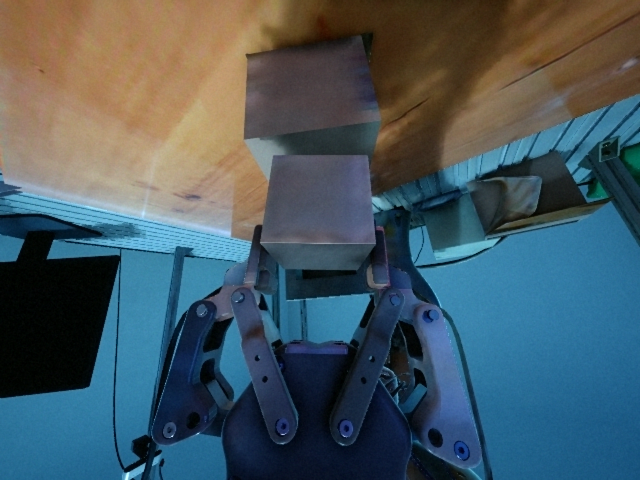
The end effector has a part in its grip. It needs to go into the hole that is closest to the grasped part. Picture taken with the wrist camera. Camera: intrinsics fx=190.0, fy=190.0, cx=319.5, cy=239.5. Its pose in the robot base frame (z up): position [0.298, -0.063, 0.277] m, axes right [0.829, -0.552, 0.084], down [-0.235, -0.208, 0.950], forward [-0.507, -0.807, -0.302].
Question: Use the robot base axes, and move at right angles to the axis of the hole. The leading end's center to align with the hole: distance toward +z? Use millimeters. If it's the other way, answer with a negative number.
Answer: -0.1
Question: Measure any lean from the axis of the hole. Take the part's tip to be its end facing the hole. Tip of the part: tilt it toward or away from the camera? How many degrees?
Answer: Away, 3°
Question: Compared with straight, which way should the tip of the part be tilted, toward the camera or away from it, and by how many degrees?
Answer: Away from the camera, 3°
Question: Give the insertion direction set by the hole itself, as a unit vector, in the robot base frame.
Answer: [-0.45, -0.89, 0.00]
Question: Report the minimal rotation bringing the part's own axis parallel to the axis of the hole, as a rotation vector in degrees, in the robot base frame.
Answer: [4, -2, 6]
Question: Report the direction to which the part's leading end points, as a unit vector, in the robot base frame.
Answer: [-0.54, -0.84, 0.07]
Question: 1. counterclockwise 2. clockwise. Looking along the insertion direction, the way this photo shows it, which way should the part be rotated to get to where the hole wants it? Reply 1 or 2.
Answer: 1
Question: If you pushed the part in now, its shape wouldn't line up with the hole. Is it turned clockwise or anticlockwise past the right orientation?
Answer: It's turned clockwise past it.
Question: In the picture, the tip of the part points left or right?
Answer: left
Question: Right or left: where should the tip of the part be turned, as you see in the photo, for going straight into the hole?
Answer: right
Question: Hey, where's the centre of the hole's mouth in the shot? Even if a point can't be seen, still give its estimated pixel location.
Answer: (323, 247)
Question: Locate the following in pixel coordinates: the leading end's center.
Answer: (320, 235)
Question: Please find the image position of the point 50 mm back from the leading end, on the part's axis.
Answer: (319, 203)
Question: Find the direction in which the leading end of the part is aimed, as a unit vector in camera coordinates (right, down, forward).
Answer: [0.02, 0.37, 0.93]
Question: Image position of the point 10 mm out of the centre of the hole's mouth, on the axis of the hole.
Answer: (322, 245)
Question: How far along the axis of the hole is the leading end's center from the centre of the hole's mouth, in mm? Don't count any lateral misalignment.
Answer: Hard to tell at this size: about 32 to 53 mm. A closer look would help.
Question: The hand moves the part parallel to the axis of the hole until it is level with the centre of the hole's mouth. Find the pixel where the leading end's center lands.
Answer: (325, 247)
